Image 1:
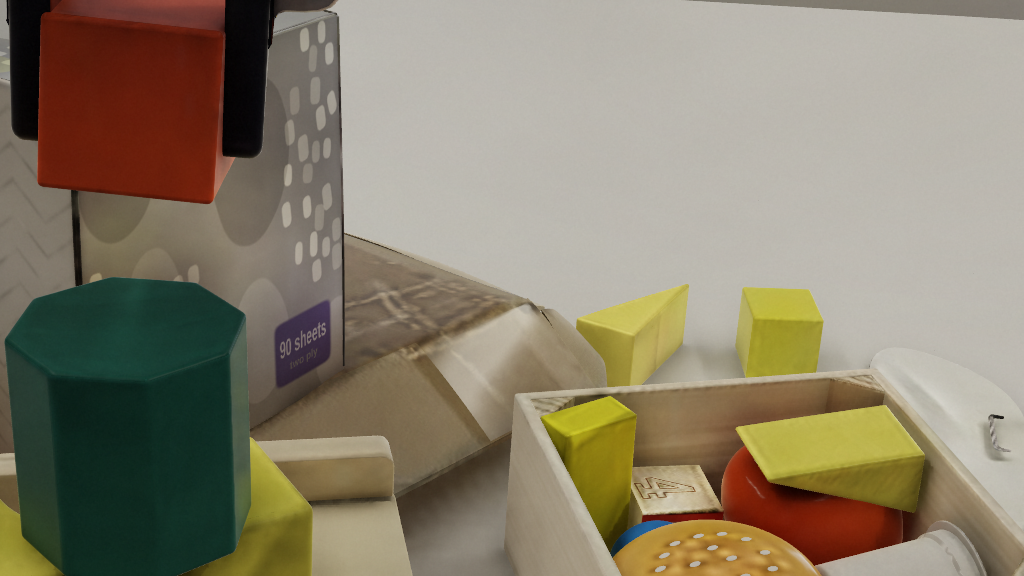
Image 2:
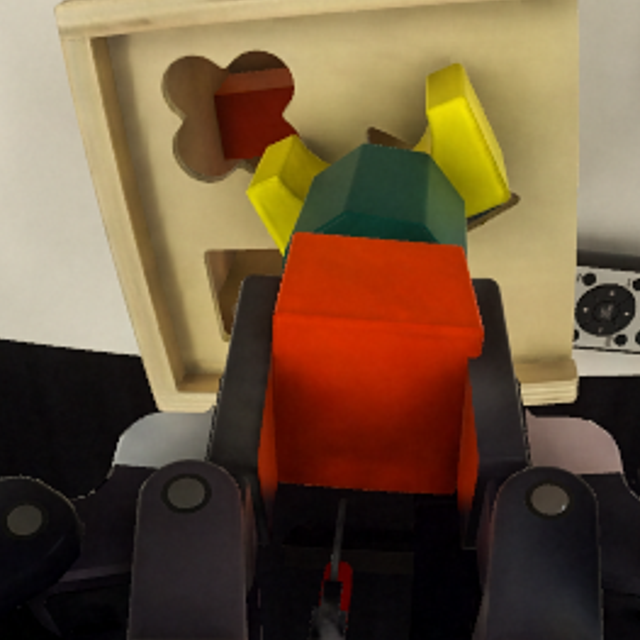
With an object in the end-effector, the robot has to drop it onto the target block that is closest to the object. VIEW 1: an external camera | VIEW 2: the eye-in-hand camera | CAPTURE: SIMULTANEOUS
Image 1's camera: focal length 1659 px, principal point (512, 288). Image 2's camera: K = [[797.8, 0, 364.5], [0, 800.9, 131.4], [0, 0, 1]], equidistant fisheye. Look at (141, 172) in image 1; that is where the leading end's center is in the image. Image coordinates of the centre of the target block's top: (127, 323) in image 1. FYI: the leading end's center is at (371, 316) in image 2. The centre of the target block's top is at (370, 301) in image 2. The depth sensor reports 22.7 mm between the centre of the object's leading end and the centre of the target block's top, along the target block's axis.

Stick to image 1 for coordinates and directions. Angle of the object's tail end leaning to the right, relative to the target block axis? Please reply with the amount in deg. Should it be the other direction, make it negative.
5
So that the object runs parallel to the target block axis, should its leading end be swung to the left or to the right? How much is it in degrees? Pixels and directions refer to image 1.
5° right
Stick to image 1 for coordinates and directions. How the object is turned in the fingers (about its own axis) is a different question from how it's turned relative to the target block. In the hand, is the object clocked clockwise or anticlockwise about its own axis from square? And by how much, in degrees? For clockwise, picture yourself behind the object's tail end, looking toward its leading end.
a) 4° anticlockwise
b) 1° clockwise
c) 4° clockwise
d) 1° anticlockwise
c
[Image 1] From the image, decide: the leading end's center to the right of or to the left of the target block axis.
Right
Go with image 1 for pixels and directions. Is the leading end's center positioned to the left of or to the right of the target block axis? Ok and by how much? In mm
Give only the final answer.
3 mm right
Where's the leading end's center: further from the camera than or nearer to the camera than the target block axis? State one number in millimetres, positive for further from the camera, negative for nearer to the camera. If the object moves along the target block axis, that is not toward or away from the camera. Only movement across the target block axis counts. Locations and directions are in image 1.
12
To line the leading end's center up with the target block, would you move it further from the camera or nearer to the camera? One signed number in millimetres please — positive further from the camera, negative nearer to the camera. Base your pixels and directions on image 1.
-12
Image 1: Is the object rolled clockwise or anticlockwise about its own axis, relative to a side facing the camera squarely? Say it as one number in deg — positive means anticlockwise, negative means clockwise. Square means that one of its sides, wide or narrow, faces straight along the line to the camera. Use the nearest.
-10
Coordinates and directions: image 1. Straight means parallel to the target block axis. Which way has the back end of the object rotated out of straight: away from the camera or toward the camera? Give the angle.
Away from the camera, 6°
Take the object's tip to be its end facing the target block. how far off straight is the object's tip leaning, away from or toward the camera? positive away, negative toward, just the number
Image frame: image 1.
-6°
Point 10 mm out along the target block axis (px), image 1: (125, 270)
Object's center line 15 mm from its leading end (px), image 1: (145, 86)
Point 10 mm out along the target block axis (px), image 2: (366, 329)
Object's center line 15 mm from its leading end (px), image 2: (370, 362)
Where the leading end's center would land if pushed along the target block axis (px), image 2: (379, 250)
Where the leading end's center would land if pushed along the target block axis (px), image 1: (145, 292)
